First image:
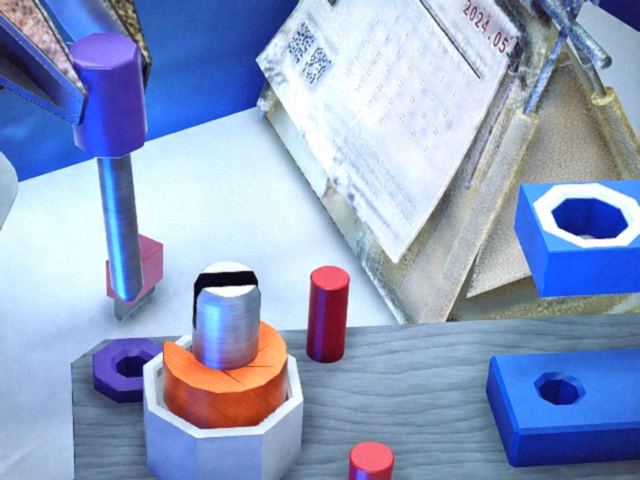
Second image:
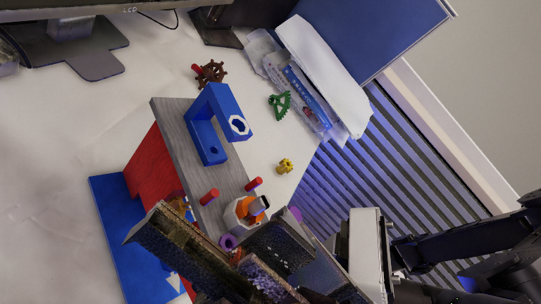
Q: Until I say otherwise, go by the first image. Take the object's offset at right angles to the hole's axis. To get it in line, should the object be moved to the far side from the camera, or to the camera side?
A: To the far side from the camera, 2 mm.
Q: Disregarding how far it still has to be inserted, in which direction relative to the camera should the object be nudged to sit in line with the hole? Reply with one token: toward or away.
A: away
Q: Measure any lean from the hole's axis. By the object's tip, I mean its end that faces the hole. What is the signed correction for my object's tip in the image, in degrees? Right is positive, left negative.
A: -4°
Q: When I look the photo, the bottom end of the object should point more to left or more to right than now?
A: left
